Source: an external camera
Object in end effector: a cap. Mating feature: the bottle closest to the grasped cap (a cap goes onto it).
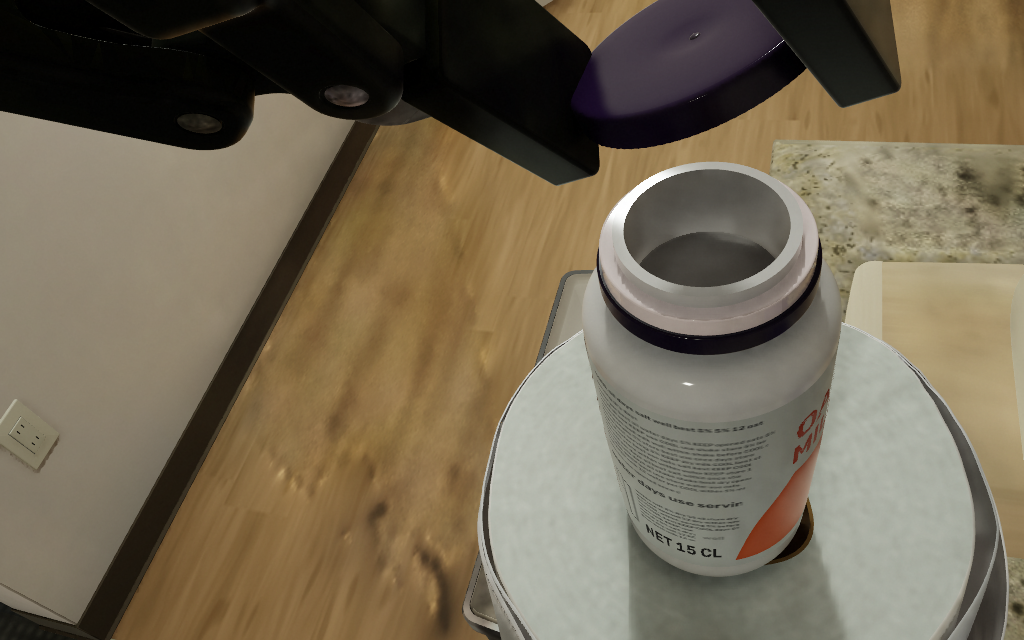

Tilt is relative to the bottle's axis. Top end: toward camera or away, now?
away
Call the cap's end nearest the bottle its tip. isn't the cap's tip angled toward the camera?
yes
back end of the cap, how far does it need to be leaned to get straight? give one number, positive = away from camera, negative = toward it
-11°
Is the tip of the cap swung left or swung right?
It's swung right.
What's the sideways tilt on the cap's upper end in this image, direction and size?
Left, 20°
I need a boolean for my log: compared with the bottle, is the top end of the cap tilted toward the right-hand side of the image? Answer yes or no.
no
